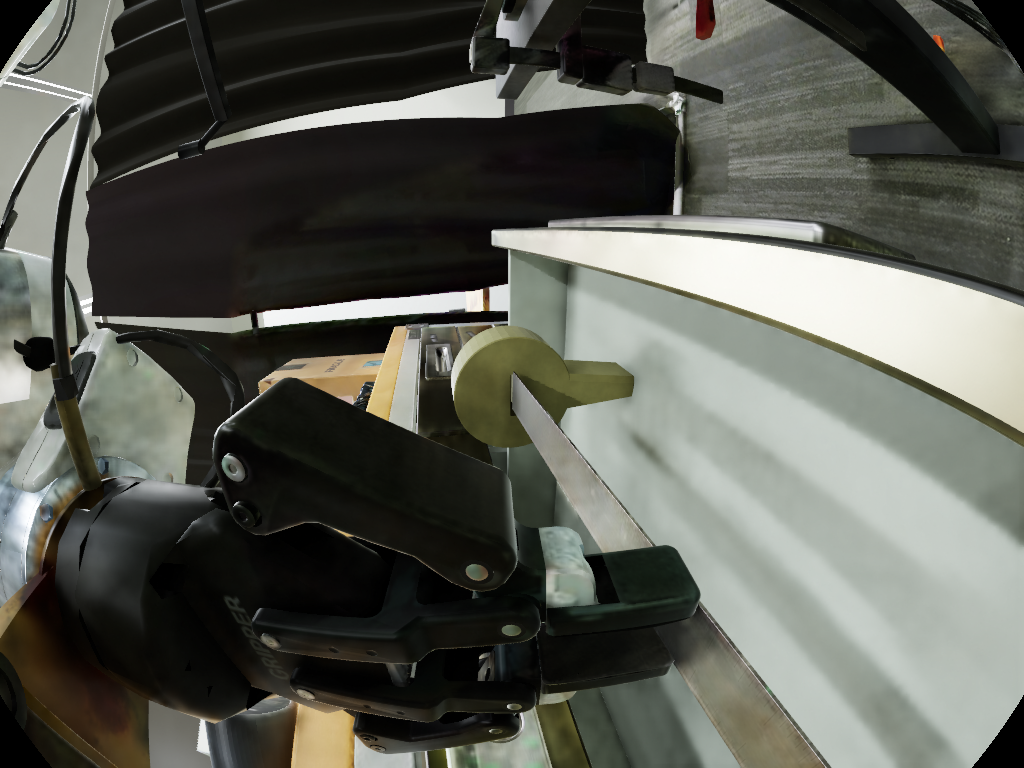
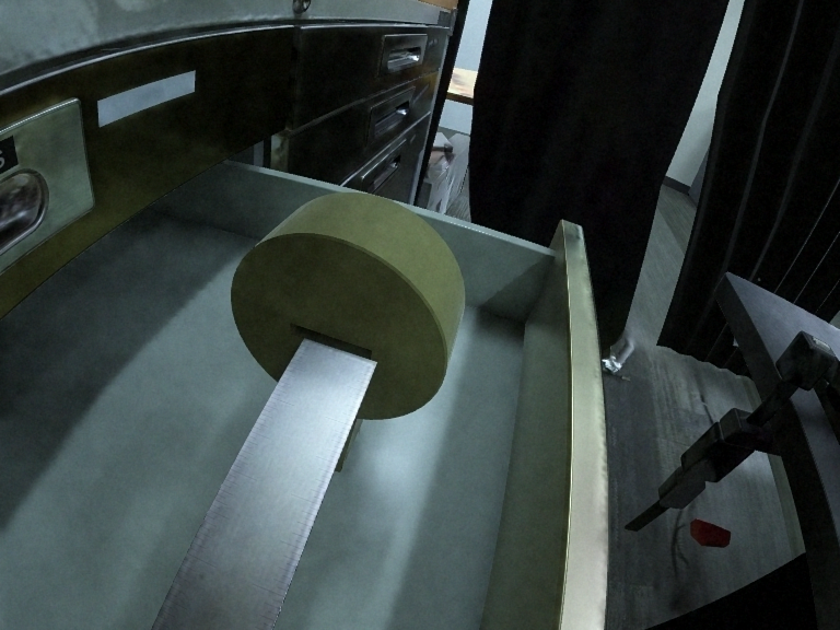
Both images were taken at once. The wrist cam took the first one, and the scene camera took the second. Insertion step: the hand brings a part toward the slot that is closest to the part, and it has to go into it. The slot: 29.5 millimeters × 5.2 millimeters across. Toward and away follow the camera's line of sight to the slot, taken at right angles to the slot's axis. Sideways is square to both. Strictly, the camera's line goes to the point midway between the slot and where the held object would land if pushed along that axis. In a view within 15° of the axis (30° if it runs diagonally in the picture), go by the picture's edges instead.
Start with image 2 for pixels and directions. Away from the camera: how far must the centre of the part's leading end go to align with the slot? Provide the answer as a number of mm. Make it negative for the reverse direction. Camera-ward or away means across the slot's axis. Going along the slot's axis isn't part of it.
2.9

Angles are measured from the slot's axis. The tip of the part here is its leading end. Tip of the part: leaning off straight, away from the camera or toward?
Toward

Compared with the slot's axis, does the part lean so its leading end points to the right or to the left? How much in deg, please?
left, 3°

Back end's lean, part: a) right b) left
a

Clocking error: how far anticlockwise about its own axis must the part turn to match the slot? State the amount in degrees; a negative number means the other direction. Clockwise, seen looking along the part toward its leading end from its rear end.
2

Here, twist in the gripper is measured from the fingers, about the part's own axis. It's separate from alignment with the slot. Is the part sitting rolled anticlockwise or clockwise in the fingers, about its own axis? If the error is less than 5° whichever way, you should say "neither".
neither
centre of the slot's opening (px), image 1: [514, 395]
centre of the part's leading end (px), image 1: [513, 390]
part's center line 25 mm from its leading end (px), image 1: [523, 404]
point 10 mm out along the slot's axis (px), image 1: [517, 401]
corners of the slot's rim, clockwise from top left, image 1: [510, 374], [518, 374], [517, 415], [510, 416]
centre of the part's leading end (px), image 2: [340, 350]
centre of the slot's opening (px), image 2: [329, 341]
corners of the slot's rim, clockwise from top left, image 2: [290, 322], [372, 350], [370, 361], [290, 333]
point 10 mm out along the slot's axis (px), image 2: [317, 362]
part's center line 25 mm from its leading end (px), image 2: [310, 411]
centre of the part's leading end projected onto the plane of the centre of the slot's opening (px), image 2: [344, 344]
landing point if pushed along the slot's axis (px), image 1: [512, 388]
